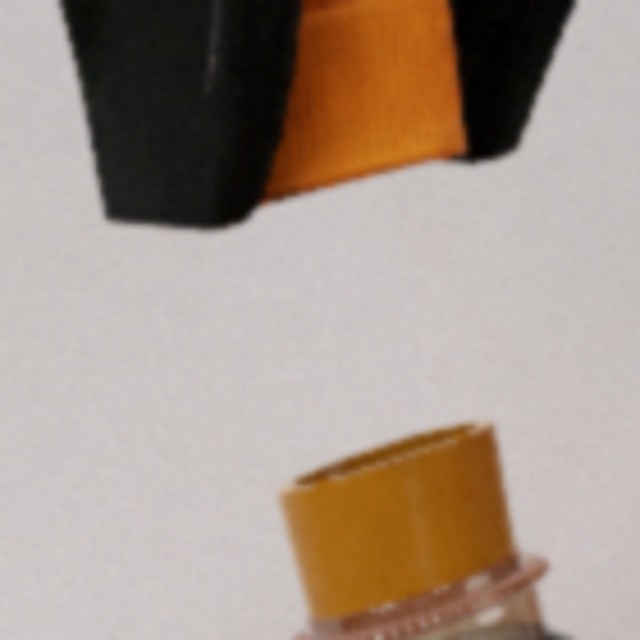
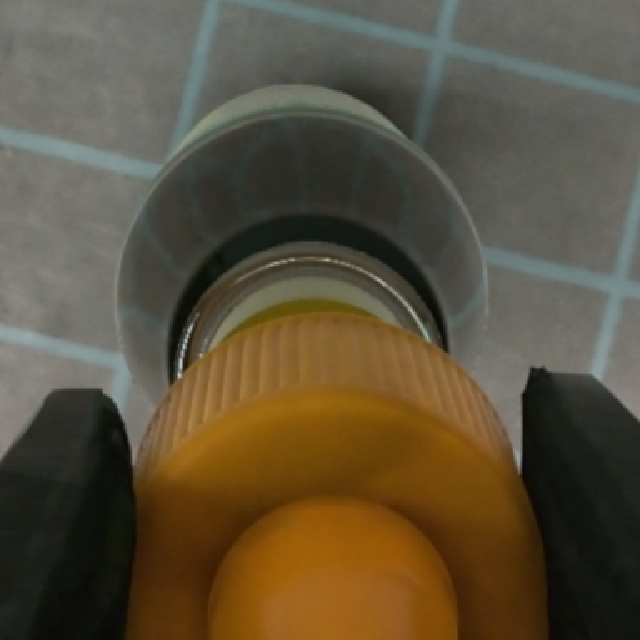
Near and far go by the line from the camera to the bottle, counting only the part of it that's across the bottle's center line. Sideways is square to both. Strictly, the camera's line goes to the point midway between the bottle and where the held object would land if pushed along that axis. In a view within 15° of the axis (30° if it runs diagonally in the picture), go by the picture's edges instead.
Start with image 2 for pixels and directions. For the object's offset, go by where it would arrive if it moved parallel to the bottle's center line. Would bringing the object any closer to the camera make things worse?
Yes

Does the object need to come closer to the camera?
No.

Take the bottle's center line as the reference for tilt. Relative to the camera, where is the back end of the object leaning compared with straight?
Away from the camera
